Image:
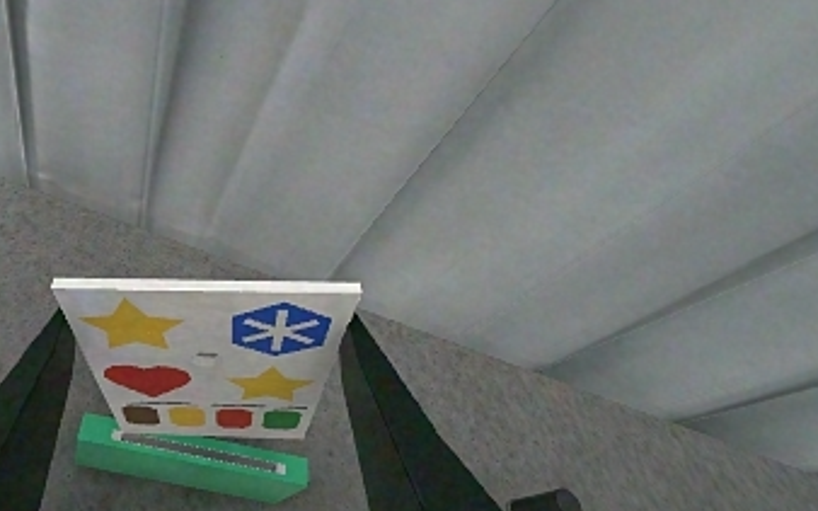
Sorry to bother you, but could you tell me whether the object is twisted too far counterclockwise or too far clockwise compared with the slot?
Counterclockwise

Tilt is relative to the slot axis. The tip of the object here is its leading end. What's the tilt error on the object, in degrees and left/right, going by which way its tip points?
15° right

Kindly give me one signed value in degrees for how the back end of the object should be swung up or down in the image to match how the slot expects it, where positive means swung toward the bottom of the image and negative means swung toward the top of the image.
+2°

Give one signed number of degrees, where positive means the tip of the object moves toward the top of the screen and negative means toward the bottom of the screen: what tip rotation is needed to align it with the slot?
2

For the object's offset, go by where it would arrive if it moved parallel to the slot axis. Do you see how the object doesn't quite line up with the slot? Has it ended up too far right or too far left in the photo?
It's ended up too far left.
